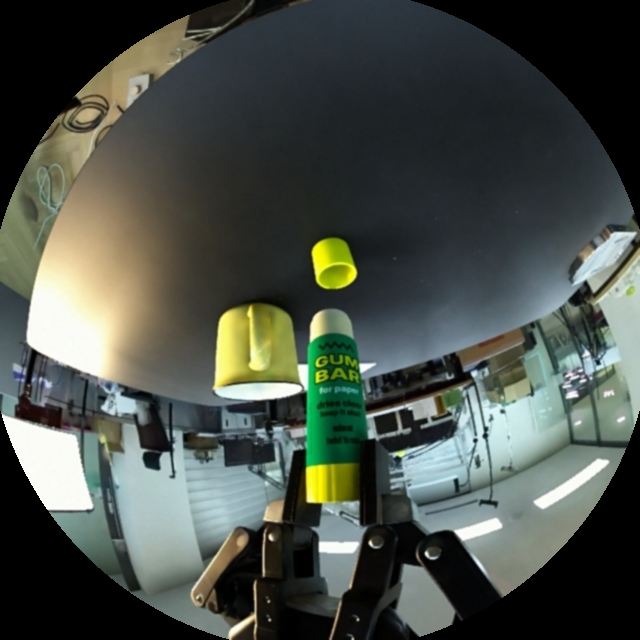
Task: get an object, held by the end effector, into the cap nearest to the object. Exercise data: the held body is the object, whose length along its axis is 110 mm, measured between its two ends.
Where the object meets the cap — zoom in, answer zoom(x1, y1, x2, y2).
zoom(190, 230, 470, 510)
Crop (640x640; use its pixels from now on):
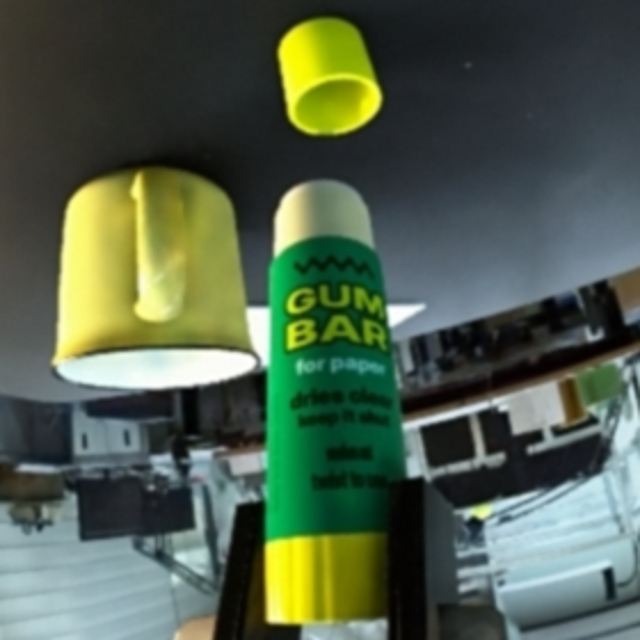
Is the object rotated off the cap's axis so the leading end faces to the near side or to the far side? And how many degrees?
17° to the far side
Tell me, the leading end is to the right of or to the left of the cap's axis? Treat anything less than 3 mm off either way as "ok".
left
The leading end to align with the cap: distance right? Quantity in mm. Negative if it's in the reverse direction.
10.9
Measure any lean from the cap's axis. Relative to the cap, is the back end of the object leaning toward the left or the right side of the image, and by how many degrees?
Toward the left side, 4 degrees
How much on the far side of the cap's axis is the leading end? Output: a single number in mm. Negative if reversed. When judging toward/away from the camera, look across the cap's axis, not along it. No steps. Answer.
1.5
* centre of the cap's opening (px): (335, 106)
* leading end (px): (321, 209)
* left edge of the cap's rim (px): (294, 115)
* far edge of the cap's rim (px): (339, 130)
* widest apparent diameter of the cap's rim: 83 px
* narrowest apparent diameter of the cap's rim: 51 px
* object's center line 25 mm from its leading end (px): (326, 276)
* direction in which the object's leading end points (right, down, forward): [-0.01, -0.71, 0.70]
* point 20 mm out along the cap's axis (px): (347, 156)
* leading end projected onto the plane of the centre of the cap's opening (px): (303, 116)
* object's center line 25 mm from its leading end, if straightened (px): (336, 287)
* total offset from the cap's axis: 11.0 mm
